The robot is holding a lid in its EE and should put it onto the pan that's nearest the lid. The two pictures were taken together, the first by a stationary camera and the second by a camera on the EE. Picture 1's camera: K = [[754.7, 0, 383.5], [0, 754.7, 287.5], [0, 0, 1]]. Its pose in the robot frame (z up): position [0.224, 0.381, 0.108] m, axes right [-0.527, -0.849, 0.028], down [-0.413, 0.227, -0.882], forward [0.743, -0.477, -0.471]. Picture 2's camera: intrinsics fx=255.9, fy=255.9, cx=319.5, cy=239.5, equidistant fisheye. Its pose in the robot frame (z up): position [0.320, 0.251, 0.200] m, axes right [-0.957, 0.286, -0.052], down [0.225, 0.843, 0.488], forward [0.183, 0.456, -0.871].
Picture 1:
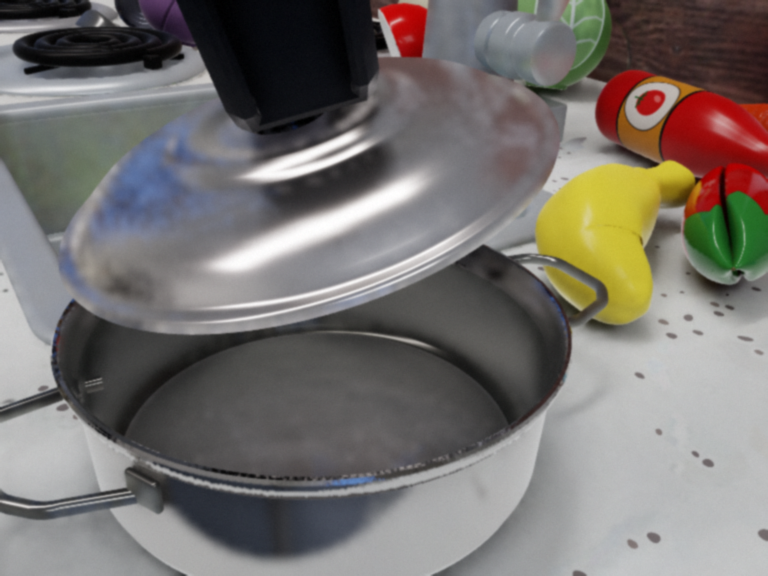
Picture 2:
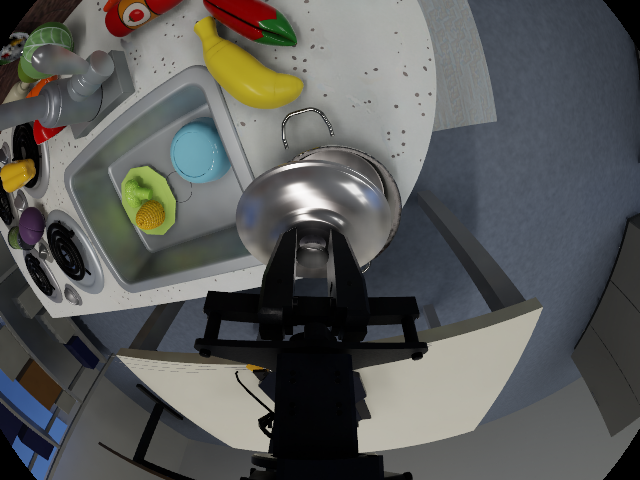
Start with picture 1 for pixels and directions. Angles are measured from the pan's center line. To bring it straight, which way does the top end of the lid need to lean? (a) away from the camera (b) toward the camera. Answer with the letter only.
a
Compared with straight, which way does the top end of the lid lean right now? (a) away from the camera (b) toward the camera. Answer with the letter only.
b
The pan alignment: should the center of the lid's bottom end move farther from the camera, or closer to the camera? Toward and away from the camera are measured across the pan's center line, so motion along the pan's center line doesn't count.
Closer
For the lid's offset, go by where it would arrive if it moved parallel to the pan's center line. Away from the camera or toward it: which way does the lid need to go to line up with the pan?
toward
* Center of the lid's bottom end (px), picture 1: [306, 175]
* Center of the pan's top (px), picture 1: [319, 308]
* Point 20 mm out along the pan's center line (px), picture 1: [317, 214]
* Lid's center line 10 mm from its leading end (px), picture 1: [291, 129]
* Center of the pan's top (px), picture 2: [333, 215]
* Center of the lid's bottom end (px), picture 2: [313, 229]
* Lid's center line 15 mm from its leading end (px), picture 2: [312, 246]
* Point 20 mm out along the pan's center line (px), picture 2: [333, 227]
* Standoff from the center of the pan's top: 23 mm
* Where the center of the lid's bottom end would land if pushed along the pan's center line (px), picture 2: [315, 214]
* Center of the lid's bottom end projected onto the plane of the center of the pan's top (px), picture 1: [308, 279]
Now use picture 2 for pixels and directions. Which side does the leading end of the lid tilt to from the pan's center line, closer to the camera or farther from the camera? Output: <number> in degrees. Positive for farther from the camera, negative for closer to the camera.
-15.6
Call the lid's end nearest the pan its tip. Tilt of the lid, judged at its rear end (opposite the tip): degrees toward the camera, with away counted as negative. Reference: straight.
-15.6°
